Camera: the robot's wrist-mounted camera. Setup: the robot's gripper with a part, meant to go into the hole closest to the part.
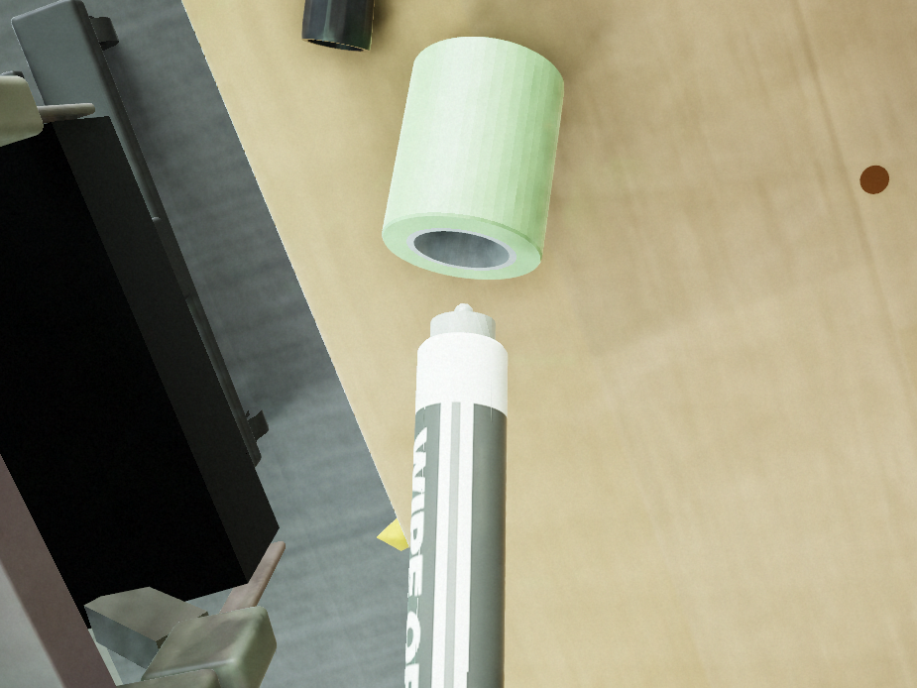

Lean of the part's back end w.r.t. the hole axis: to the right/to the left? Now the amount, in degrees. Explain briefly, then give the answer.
Leading end at [463, 304]
50 mm back along its center line: [457, 554]
If it were straight, that would be at [424, 554]
The difference has a component of 31.6 px to the right
At about 5.42 px/mm, that's 31.6 / 5.42 = 5.8 mm
Its back end leans asin(5.8 / 50) = 7° that way, so its leading end points to the left
Answer: 7° right
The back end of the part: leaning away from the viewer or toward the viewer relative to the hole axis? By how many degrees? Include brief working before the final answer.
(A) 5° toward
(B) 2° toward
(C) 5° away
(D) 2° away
If it were straight, the part would be seen about 71° from end-on
It's seen about 66° from end-on
Its back end leans 71 - 66 = 5° toward the viewer, so its leading end points away from the viewer
Answer: A
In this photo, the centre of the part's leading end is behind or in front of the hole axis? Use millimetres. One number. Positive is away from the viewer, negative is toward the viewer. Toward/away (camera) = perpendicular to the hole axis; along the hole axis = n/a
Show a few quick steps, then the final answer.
Leading end at [463, 304], hole at [461, 250]
Gap along the axis ≈ 13.8 mm
Pushed straight in, it lands at [473, 241]
Its miss has a component of 10.3 px toward the viewer
Scale that way ≈ 1.79 px/mm
Offset = 10.3 / 1.79 = 5.8 mm
Answer: -5.8
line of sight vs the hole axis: 68°
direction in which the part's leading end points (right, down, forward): [0.02, -0.92, 0.40]
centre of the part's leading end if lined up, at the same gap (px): [451, 311]
